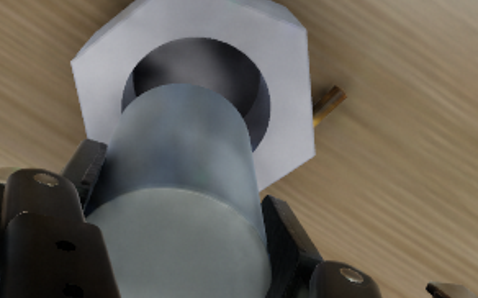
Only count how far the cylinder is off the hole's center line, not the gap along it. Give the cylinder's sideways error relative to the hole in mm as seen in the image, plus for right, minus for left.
-4.1 mm
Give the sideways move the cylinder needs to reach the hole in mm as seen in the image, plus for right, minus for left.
+4.1 mm
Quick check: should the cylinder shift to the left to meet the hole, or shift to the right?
It should shift to the right.
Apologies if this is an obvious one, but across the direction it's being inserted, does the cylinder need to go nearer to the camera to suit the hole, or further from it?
nearer
